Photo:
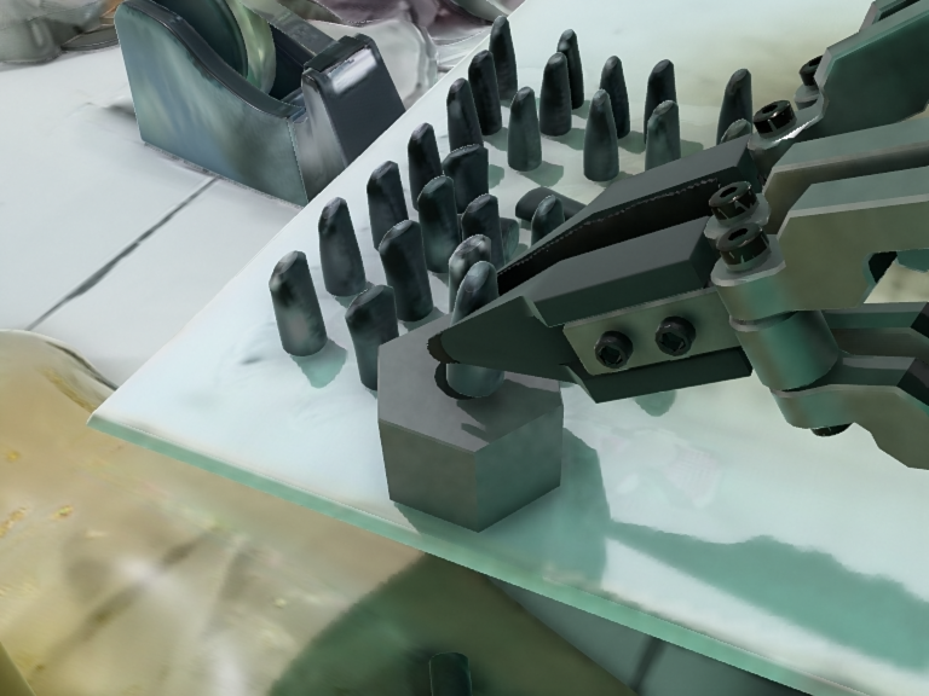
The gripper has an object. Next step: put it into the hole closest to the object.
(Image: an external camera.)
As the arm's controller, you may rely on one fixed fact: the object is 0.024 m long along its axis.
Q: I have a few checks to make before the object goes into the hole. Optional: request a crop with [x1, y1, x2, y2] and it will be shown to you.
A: [330, 230, 610, 510]
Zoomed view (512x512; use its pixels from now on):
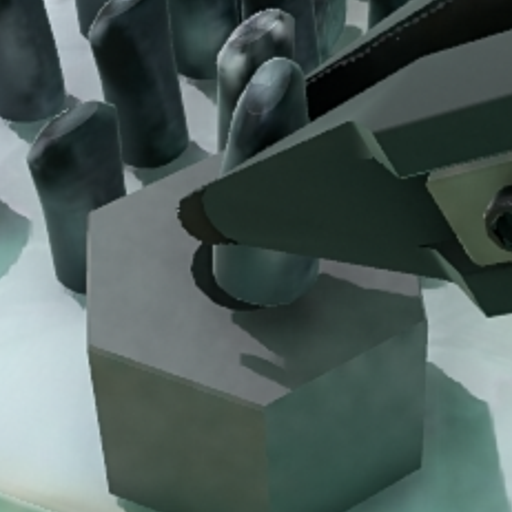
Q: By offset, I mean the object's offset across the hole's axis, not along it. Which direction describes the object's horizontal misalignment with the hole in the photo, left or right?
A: Right
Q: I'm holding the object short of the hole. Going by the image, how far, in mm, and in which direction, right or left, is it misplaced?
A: 1.5 mm, right
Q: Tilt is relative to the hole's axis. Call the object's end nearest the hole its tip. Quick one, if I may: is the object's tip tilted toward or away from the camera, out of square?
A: Toward
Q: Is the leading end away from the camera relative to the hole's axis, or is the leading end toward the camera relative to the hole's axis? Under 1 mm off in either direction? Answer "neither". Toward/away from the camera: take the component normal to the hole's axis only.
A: toward
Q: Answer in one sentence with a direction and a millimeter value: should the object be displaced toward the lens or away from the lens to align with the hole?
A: It should be displaced 4.0 mm away from the lens.
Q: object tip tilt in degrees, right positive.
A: -2.8
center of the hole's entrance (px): (251, 263)
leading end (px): (266, 271)
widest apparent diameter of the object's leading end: 107 px
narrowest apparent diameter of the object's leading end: 72 px
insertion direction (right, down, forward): [0.04, 0.73, 0.69]
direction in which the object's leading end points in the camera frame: [-0.01, 0.75, 0.66]
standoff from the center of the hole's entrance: 2.7 mm
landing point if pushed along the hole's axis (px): (267, 289)
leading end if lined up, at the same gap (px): (250, 246)
